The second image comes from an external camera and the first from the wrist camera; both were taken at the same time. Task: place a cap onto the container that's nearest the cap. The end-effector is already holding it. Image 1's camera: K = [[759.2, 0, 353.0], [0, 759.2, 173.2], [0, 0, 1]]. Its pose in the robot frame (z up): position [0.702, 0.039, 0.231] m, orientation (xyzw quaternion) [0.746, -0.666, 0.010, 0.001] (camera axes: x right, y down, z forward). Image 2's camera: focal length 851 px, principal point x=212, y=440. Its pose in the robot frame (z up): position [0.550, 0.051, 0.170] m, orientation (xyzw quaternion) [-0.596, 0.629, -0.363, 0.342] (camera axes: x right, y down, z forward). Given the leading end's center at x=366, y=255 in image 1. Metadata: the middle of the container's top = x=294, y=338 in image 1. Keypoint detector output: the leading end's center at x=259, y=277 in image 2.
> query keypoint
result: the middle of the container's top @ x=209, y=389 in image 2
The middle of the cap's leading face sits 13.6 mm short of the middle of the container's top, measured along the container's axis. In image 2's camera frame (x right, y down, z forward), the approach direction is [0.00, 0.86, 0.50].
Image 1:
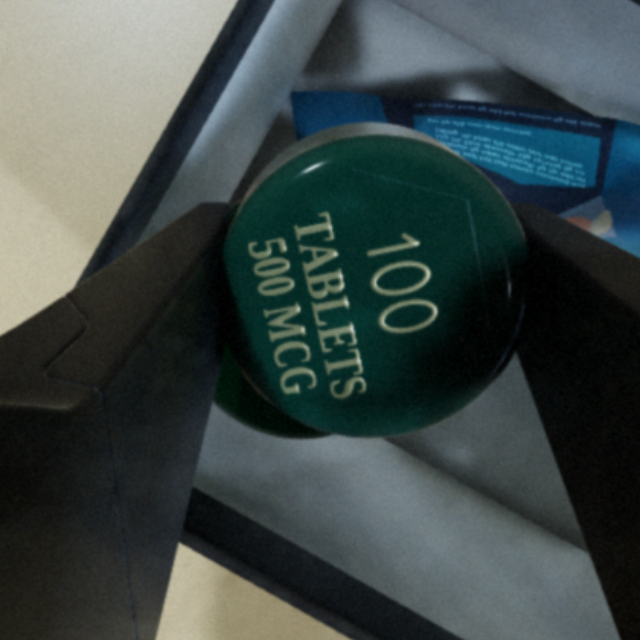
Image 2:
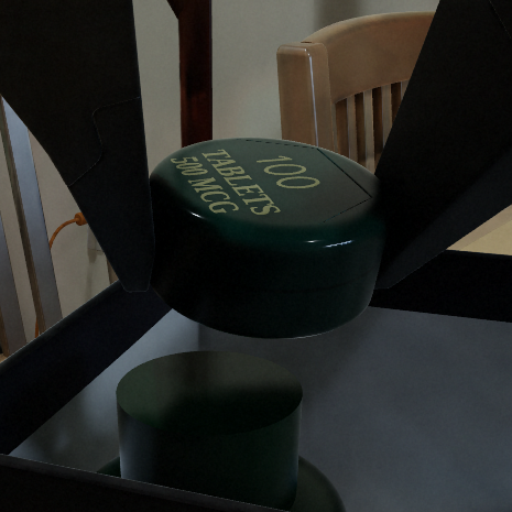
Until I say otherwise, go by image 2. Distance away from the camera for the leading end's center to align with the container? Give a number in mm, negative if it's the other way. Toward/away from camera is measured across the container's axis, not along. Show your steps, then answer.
Image 2: leading end at x=259, y=277, container at x=209, y=389
Image 1: leading end at x=366, y=255, container at x=294, y=338
Let g be the gap along the axis, d the offset away from image 2's camera, and s the offset to the right in image 2
s ≈ 8.3 mm
In image 2 it looks 19.5 mm out along the axis: 0.89 g + 0.45 d - 0.01 s = 19.5
In image 1 it looks -14.2 mm out along the axis: 0.21 g - 0.97 d - 0.09 s = -14.2
Solving: g = 13.5 mm, d = 16.8 mm
Answer: -16.8
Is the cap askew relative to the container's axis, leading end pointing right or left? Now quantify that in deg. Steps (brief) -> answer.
Leading end at x=259, y=277
10 mm back along its center line: x=266, y=224
If it were straight, that would be at x=261, y=220
The difference has a component of 4.6 px right
At about 5.94 px/mm, that's 4.6 / 5.94 = 0.8 mm
Its rear end leans asin(0.8 / 10) = 5° that way, so its leading end points left
Answer: left, 5 degrees
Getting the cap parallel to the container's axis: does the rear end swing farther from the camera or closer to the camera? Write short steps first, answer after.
If it were straight, the cap would be seen about 71° from end-on
It's seen about 60° from end-on
Its rear end leans 71 - 60 = 11° closer to the camera, so its leading end points farther from the camera
Answer: farther
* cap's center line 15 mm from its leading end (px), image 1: x=375, y=289
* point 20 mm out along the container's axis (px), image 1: x=285, y=368
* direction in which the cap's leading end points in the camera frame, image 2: [-0.08, 0.75, 0.65]
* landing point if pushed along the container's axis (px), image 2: x=257, y=348
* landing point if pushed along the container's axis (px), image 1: x=363, y=247
